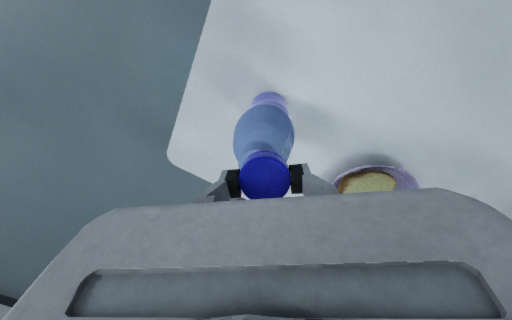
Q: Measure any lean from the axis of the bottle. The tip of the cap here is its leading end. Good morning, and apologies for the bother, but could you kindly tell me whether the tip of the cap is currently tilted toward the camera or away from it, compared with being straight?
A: Away

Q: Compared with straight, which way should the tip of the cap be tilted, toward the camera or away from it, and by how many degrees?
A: Toward the camera, 11°

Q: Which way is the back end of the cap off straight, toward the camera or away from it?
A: Toward the camera, by 11°.

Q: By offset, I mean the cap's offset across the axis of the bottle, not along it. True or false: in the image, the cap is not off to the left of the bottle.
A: True

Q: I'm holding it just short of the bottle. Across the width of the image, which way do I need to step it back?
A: To the left.
